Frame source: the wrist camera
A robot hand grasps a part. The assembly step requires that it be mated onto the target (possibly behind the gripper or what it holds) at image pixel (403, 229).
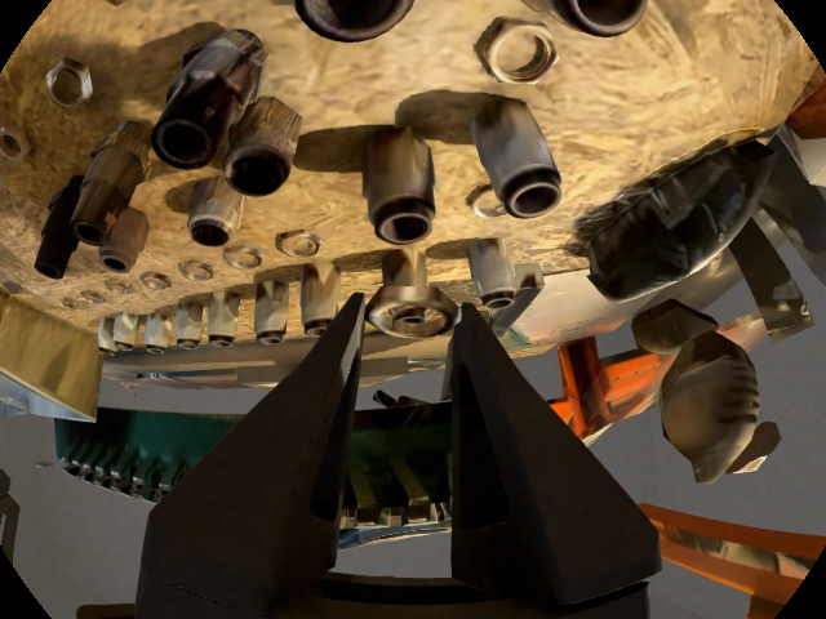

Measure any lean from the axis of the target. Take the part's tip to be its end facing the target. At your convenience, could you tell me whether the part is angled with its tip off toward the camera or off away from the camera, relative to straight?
Away
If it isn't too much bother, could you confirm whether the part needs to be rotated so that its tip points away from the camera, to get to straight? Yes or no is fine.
No
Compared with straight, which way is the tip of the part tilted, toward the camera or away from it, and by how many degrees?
Away from the camera, 7°
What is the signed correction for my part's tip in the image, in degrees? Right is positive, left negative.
-8°
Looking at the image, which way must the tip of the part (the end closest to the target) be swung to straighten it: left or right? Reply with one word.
left
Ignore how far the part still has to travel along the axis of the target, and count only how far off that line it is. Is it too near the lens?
Yes
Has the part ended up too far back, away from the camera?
No
